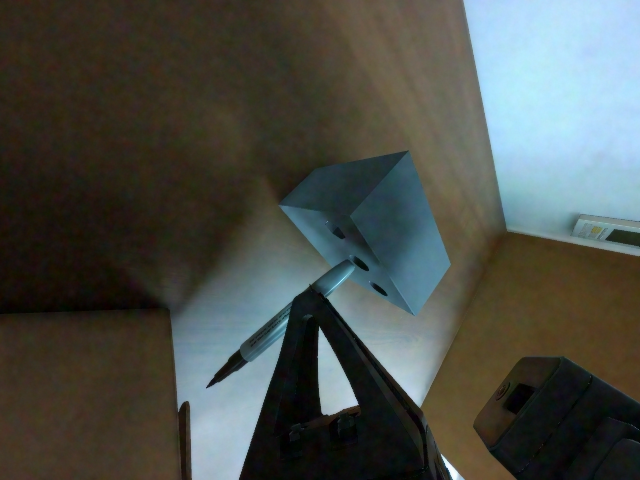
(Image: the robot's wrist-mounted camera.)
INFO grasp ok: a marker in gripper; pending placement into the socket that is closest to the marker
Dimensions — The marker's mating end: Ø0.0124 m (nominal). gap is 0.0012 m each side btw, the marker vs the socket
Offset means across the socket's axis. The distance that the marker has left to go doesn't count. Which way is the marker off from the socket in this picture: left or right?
left
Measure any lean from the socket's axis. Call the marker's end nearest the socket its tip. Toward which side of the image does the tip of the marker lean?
Right
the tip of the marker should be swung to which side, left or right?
left
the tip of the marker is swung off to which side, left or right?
right
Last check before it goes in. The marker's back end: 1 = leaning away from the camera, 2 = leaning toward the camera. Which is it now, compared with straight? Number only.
1
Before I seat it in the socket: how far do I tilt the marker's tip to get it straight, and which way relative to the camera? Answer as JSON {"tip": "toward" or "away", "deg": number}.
{"tip": "away", "deg": 13.7}
